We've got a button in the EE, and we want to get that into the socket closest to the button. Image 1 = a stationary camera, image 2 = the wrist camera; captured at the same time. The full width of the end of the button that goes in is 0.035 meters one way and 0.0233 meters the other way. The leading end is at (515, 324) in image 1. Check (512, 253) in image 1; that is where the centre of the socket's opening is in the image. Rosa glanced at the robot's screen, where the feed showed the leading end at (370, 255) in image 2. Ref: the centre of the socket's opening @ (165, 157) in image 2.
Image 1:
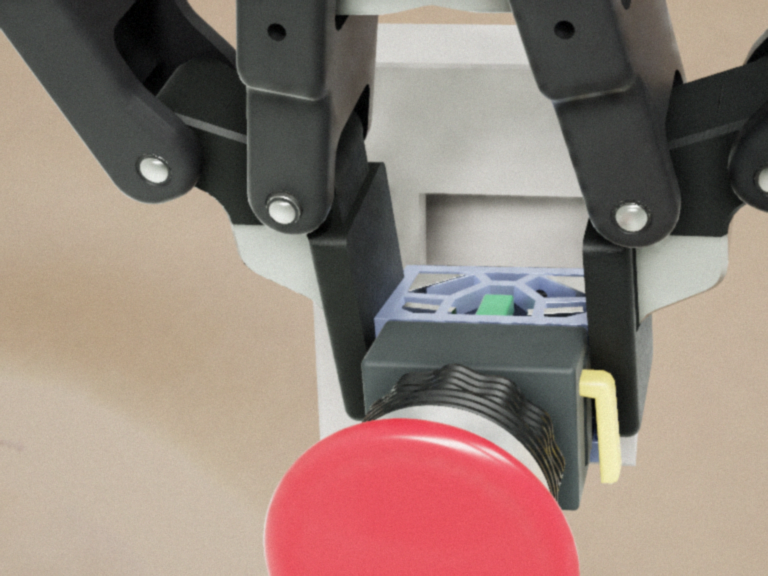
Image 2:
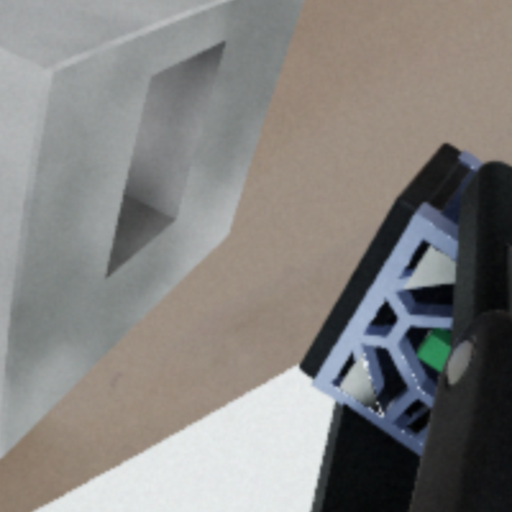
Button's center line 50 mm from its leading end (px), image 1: (457, 468)
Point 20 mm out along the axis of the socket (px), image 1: (506, 298)
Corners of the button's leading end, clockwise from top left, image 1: (410, 263), (617, 267), (619, 386), (419, 377)
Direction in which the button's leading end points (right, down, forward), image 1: [0.24, -0.38, 0.89]
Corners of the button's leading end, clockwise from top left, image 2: (445, 138), (350, 300), (295, 370), (396, 195)
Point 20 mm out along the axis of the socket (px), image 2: (274, 210)
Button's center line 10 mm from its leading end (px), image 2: (426, 293)
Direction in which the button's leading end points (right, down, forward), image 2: [-0.83, -0.55, 0.11]
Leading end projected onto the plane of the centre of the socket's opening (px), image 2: (157, 153)
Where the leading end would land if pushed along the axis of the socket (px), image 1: (523, 237)
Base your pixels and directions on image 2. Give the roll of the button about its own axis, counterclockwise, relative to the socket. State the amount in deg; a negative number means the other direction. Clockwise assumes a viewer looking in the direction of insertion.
+4
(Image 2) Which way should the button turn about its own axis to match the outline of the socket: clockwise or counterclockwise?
Clockwise
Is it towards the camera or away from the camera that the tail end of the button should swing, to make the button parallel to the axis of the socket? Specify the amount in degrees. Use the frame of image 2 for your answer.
Towards, 1 degree
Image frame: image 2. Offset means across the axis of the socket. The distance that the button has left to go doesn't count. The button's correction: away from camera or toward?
Away from the camera.
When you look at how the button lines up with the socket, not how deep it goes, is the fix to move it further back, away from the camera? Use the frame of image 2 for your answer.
Yes
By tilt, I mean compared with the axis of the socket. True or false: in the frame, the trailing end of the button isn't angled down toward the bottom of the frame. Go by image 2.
False
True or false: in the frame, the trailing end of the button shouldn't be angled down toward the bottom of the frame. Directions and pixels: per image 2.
True
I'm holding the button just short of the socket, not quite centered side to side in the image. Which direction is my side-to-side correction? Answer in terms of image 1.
Leftward.
